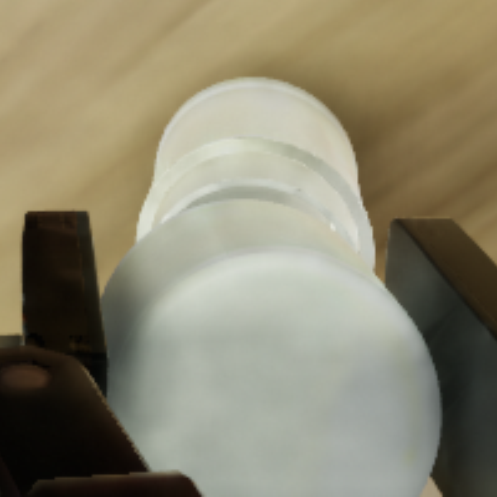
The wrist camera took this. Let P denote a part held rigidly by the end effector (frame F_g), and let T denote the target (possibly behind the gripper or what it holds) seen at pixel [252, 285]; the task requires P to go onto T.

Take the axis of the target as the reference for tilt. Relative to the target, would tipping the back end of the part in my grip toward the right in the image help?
No
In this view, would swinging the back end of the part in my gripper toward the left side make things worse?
No
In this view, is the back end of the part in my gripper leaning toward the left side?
No
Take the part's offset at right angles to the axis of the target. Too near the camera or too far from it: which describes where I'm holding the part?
Too near the camera.
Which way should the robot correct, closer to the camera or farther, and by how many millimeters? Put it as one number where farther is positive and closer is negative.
+8.5 mm
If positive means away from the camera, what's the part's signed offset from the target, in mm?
-8.5 mm
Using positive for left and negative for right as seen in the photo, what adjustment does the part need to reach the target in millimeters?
-1.4 mm
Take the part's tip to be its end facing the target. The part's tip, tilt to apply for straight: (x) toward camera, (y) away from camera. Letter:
x
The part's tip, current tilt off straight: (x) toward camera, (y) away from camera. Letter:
y
